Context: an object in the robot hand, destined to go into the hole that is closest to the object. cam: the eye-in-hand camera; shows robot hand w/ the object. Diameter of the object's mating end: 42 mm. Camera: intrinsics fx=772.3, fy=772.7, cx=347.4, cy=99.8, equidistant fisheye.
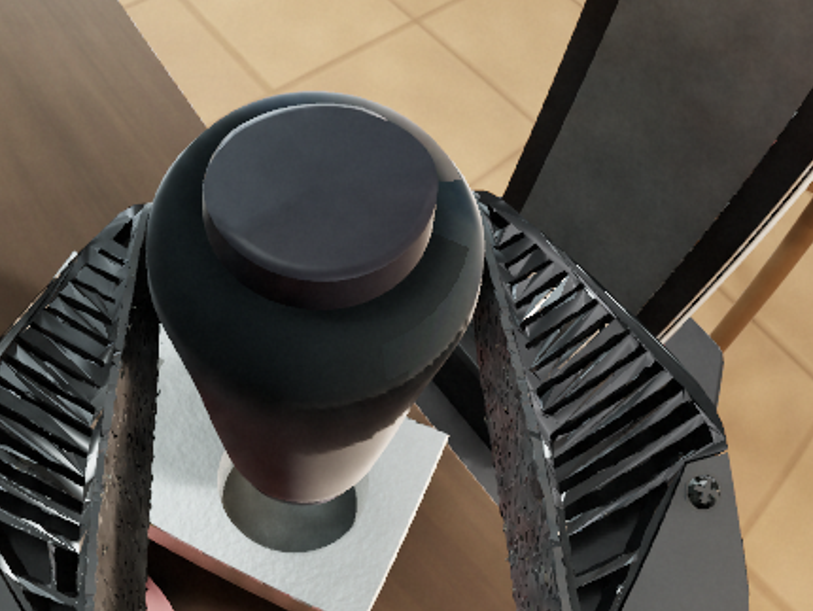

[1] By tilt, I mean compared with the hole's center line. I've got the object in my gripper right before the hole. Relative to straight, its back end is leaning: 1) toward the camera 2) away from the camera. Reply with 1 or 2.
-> 1

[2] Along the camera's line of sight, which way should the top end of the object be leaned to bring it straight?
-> Away from the camera

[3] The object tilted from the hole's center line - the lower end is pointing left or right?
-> right

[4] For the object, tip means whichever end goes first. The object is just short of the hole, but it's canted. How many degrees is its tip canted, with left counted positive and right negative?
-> -1.6°

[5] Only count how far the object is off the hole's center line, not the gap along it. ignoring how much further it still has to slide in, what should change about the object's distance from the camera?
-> make it closer

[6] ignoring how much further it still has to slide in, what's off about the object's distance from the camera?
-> it's too far

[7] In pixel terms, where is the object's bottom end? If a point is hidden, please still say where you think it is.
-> (301,441)

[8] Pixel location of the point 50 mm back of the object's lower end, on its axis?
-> (305,386)

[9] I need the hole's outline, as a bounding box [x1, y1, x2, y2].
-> [217, 411, 368, 553]

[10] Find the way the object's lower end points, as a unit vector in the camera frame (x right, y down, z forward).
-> [-0.07, 0.64, 0.77]

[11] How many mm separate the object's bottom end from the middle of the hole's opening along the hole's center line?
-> Hard to tell from nearly end-on: about 0 to 20 mm. A look from the side would settle it.

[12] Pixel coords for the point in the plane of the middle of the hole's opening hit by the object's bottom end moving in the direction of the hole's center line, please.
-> (299,451)

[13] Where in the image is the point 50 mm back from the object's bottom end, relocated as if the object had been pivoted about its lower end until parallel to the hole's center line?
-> (313,377)
